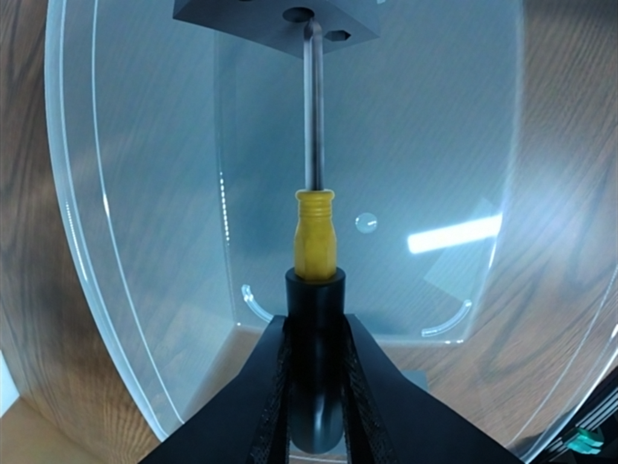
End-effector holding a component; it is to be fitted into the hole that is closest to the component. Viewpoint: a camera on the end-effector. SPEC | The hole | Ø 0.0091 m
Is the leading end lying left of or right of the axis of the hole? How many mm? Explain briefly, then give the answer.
Leading end at [312, 17], hole at [298, 15]
Gap along the axis ≈ 3.0 mm
Pushed straight in, it lands at [312, 8]
Its miss has a component of 14.0 px right
Scale that way ≈ 3.6 px/mm
Offset = 14.0 / 3.6 = 3.9 mm
Answer: right, 3.9 mm
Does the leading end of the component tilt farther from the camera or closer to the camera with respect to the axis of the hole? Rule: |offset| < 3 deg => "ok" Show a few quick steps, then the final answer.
If it were straight, the component would be seen about 59° from end-on
It's seen about 64° from end-on
Its tail end leans 64 - 59 = 5° farther from the camera, so its leading end points closer to the camera
Answer: closer
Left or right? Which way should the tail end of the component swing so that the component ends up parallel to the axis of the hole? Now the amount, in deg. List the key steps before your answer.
Leading end at [312, 17]
50 mm back along its center line: [315, 196]
If it were straight, that would be at [318, 198]
The difference has a component of 2.6 px left
At about 3.88 px/mm, that's 2.6 / 3.88 = 0.7 mm
Its tail end leans asin(0.7 / 50) = 1° that way, so its leading end points right
Answer: right, 1 deg
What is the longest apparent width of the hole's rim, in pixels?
32 px
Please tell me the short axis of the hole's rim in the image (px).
16 px
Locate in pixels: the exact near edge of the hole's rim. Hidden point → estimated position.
[297, 7]
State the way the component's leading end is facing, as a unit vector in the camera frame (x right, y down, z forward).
[-0.01, -0.97, -0.23]
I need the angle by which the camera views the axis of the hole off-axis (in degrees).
58 deg
